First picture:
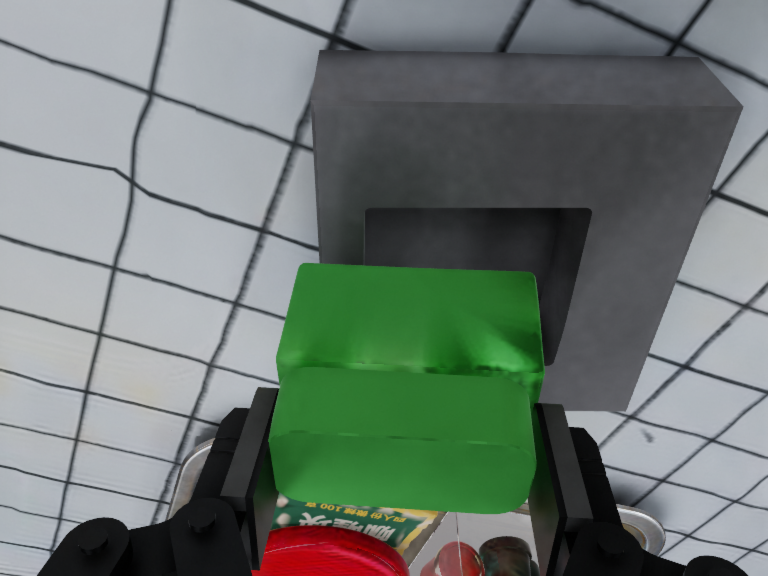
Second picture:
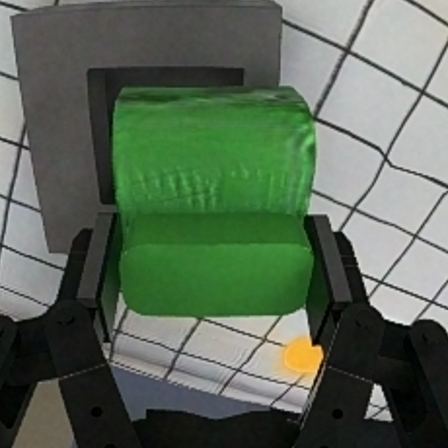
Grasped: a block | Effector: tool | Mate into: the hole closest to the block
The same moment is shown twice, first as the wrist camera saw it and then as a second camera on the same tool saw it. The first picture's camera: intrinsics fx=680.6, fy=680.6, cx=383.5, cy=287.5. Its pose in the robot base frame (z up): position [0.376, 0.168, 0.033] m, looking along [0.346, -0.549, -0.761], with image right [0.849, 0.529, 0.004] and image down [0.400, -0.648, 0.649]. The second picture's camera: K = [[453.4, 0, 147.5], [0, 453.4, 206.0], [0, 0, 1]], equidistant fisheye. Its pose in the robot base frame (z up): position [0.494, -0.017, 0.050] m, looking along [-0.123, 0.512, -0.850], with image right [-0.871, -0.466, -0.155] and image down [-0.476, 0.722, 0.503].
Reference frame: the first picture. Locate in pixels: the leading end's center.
(412, 345)
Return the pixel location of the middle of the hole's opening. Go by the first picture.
(468, 293)
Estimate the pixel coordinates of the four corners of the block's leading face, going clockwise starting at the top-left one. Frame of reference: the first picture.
(299, 257), (537, 269), (506, 417), (312, 405)
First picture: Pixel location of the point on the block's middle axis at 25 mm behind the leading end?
(409, 411)
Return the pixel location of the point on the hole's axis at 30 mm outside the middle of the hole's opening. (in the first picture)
(478, 360)
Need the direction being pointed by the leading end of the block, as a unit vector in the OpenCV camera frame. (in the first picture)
[0.07, -0.66, 0.75]
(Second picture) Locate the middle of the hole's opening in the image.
(167, 141)
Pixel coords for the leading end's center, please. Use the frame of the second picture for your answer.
(207, 163)
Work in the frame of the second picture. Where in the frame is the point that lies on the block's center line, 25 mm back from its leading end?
(210, 193)
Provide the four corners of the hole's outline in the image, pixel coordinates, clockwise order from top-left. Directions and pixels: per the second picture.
(84, 68), (247, 67), (241, 210), (99, 204)
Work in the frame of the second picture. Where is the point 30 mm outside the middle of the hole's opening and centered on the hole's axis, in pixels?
(157, 170)
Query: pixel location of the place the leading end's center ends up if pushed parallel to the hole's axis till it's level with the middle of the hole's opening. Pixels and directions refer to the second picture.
(209, 141)
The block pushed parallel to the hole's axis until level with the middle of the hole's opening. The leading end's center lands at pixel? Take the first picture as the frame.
(410, 294)
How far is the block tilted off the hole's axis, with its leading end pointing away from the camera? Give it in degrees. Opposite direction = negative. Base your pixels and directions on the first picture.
-0.6
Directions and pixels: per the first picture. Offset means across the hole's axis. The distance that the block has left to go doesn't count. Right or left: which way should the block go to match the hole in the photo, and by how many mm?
Right, 19 mm
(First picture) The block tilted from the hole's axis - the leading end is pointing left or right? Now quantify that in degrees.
4.2° right
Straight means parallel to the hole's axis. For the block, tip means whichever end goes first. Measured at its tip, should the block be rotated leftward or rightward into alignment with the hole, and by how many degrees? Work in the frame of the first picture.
Leftward, 4.2°
